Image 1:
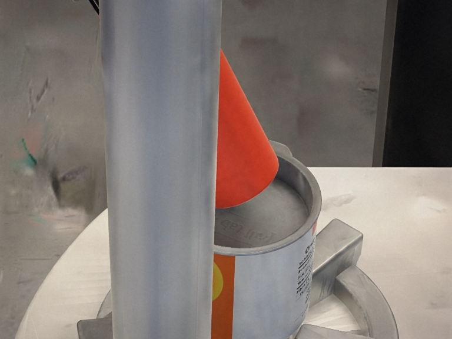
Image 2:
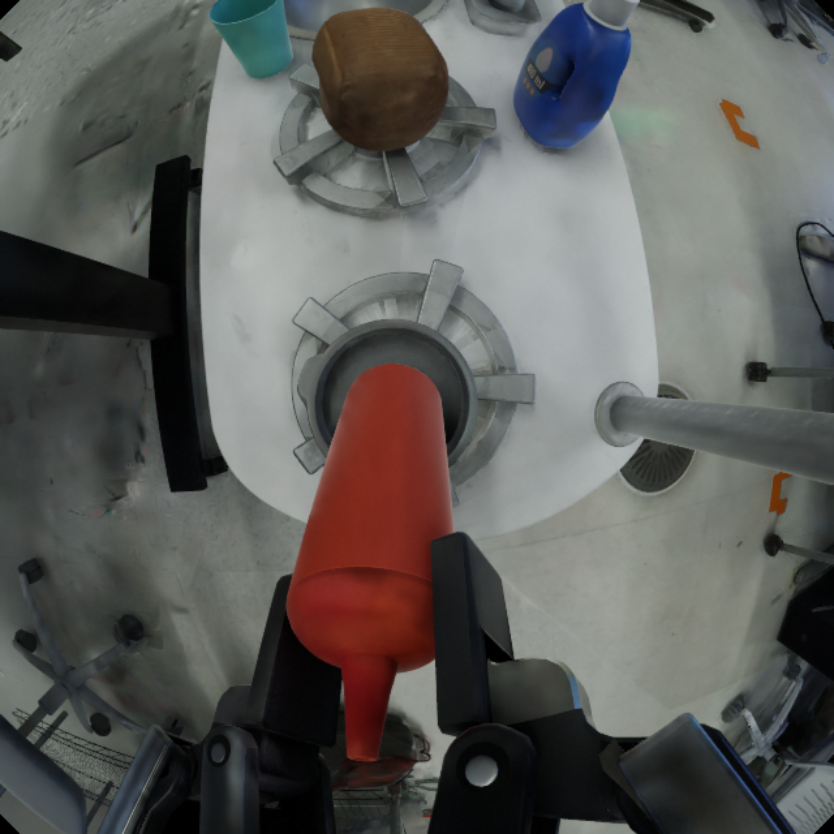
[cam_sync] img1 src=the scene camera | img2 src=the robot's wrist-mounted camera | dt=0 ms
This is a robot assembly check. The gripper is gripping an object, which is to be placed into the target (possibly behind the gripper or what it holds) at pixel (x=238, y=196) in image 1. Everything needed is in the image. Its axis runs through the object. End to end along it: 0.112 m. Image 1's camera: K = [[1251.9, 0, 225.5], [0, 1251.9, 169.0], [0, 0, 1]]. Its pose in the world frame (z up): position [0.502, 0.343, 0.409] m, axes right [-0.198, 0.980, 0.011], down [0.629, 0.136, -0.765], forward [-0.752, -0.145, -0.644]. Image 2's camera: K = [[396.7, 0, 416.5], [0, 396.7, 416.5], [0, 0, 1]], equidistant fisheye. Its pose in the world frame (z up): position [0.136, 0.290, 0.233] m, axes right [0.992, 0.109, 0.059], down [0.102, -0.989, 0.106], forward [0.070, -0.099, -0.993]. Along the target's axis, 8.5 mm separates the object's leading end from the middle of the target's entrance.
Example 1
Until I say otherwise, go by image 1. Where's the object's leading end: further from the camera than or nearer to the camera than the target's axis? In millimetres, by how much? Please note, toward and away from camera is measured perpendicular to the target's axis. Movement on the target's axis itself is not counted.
Nearer, 1 mm
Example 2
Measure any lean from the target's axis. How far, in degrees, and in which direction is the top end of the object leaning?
25° to the left
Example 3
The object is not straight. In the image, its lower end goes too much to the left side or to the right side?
right
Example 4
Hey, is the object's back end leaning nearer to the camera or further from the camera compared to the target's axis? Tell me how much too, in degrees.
Further, 5°
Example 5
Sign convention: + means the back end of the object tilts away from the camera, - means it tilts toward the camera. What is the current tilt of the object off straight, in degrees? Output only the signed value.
+5
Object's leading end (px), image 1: x=239, y=180
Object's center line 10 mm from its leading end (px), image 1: x=229, y=161
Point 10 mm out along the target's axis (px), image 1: x=238, y=176
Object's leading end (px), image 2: x=393, y=405
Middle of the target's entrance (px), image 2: x=392, y=405
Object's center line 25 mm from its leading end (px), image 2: x=389, y=446
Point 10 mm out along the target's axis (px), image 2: x=392, y=407
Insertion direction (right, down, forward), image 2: [-0.06, -0.11, 0.99]
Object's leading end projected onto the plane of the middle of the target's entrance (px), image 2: x=393, y=403
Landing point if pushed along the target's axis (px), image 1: x=239, y=197
